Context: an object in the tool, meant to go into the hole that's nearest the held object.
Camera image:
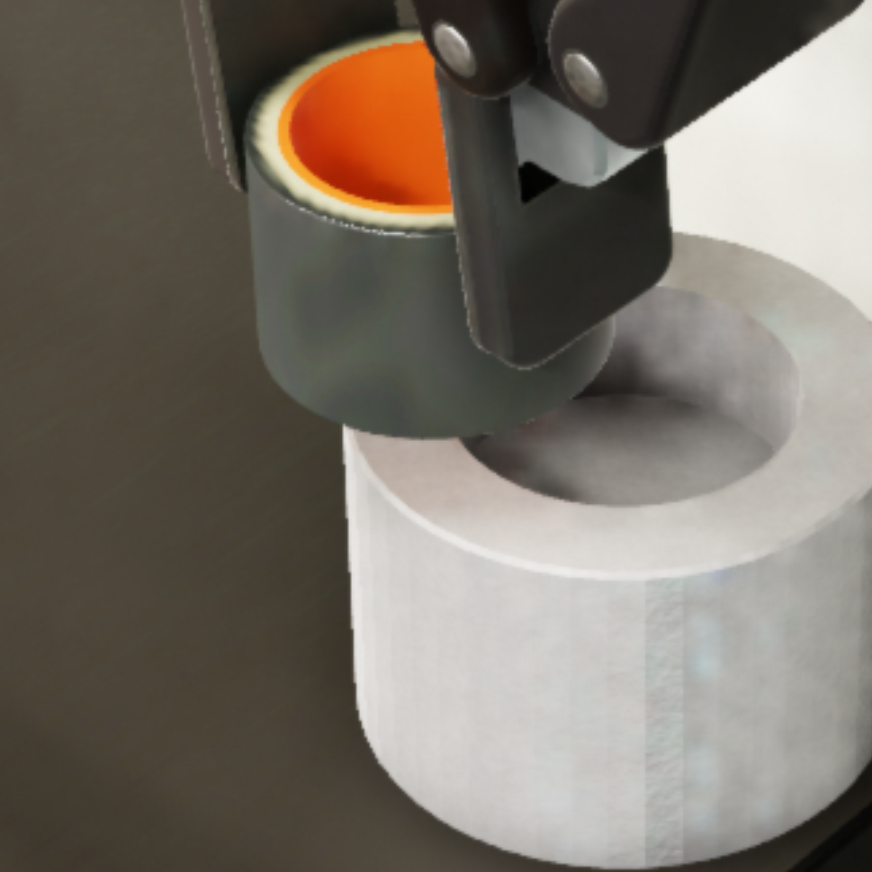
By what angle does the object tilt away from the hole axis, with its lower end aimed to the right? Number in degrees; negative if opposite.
0.4
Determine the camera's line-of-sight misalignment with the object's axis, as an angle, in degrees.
52.6°
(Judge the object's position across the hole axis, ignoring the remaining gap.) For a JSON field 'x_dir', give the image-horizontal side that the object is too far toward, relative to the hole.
left
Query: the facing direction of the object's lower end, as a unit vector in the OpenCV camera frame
[0.02, 0.80, 0.60]
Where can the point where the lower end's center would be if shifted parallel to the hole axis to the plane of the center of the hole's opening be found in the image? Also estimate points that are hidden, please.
(440, 425)
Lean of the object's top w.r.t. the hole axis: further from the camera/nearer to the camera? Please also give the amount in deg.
further, 0.2°
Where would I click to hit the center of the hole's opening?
(623, 391)
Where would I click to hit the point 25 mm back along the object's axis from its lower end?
(428, 126)
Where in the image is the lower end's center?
(437, 329)
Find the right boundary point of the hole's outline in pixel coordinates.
(803, 388)
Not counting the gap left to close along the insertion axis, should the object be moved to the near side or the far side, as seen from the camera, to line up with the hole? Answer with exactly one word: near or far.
far
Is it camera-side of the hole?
Yes.
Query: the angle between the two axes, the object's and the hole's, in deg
0.4°
